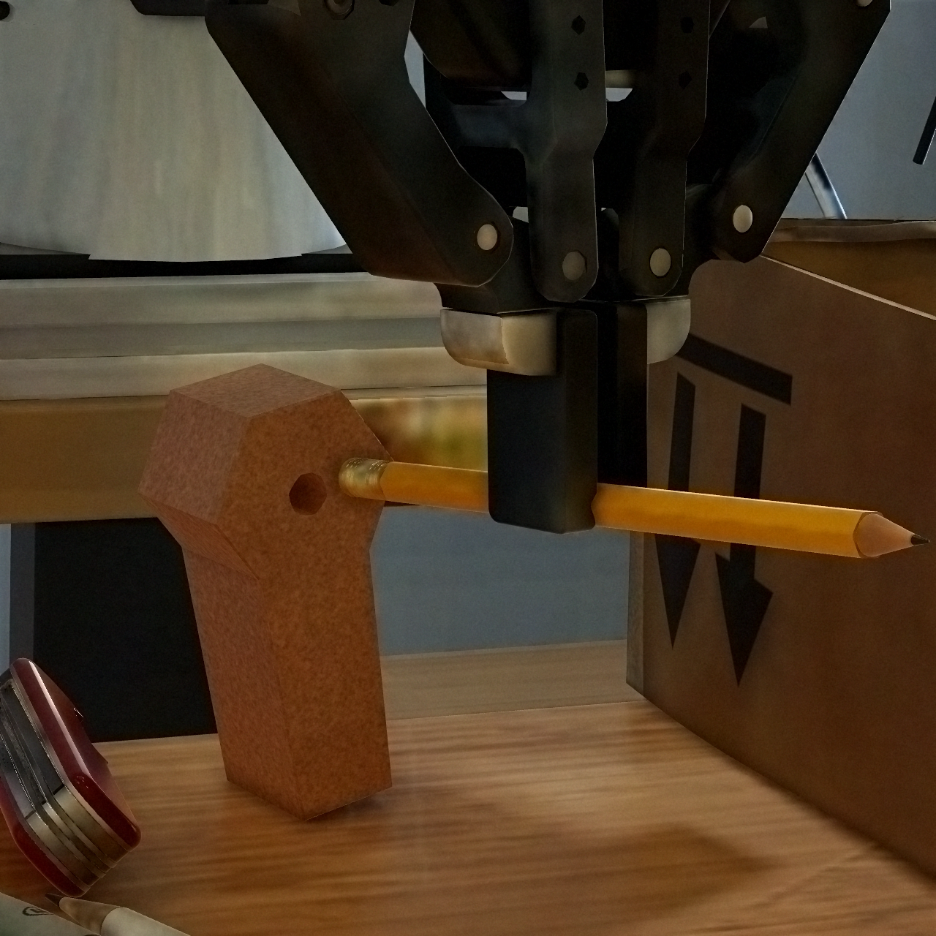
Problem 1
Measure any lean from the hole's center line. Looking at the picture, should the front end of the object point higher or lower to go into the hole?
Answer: higher

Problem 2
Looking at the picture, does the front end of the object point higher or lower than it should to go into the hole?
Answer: lower

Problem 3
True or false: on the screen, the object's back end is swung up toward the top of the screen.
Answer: True

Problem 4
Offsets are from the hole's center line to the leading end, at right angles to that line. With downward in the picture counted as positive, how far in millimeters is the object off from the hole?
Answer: -6.3 mm

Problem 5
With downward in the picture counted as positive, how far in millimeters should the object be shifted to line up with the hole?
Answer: +6.3 mm

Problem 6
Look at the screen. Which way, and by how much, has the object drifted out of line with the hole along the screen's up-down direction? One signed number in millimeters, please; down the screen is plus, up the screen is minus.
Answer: -6.3 mm

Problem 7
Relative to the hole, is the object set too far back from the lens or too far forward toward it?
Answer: Too far forward toward the lens, 2.8 mm.

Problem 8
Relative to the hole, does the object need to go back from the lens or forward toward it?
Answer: Back from the lens, 2.8 mm.

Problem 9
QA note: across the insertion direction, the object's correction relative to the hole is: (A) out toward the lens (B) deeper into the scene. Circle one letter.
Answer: B
